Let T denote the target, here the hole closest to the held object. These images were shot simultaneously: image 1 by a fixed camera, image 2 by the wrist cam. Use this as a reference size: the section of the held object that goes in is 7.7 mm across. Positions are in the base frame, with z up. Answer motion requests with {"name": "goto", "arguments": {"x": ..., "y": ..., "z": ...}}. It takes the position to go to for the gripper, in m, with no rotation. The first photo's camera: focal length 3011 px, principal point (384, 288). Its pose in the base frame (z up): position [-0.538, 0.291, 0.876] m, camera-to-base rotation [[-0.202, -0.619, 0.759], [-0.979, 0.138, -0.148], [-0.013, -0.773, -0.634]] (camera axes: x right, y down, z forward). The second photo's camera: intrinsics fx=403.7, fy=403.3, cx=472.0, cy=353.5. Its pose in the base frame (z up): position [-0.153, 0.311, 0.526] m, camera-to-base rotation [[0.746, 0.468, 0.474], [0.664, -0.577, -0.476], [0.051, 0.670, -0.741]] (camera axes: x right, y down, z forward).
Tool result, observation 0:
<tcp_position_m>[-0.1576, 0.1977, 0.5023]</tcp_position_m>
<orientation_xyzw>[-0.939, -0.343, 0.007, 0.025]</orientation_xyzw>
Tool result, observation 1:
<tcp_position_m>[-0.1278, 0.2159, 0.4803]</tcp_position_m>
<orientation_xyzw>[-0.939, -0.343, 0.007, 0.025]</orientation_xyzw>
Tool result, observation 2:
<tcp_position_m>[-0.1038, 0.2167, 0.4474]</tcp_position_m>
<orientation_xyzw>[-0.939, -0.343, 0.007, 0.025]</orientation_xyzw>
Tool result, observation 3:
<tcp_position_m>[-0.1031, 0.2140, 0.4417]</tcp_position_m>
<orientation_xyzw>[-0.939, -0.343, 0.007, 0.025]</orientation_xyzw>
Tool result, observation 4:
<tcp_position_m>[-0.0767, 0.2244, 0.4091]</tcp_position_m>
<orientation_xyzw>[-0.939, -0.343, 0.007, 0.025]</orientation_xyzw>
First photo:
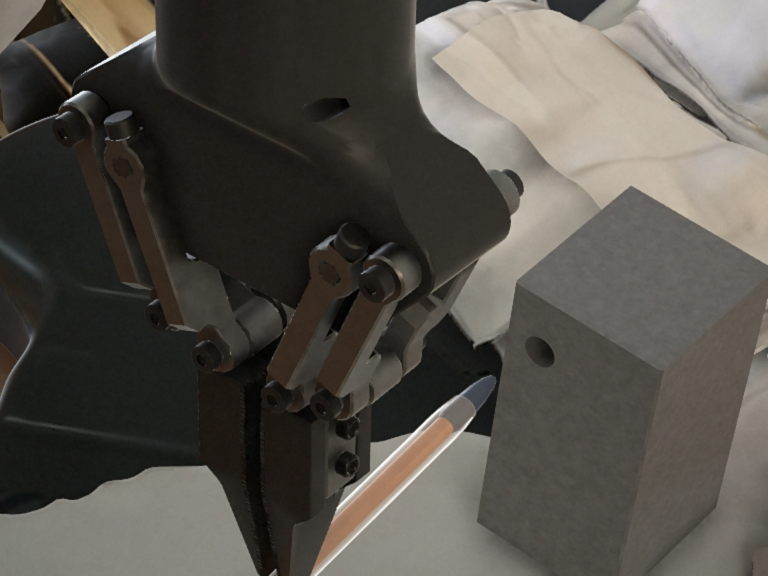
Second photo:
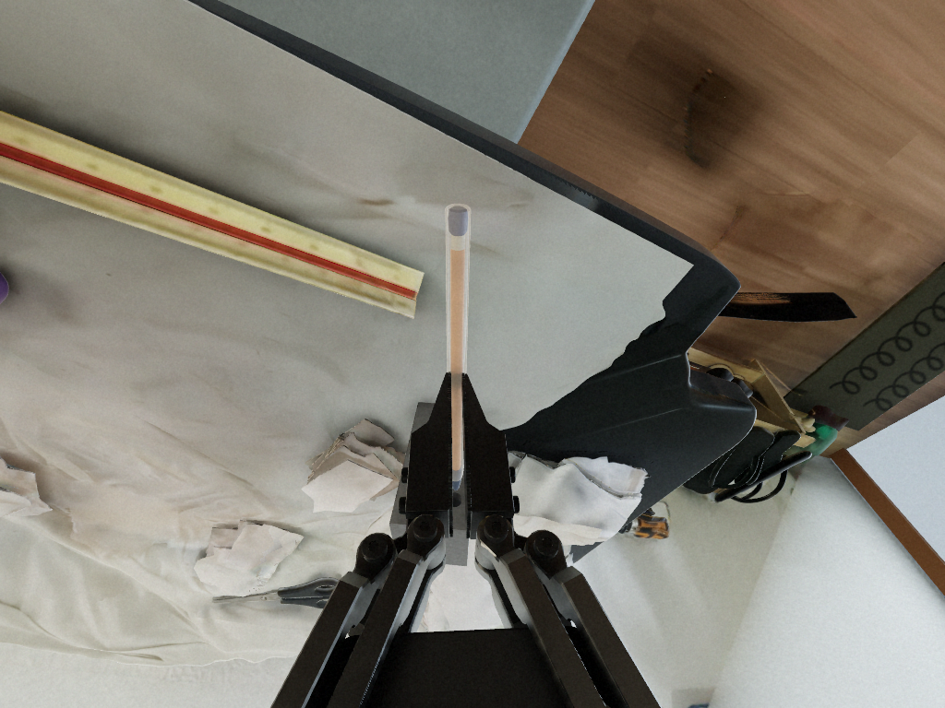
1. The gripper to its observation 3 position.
{"name": "goto", "arguments": {"x": -0.1031, "y": 0.2140, "z": 0.4417}}
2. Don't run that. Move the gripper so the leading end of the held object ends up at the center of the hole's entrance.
{"name": "goto", "arguments": {"x": -0.0661, "y": 0.2108, "z": 0.4055}}
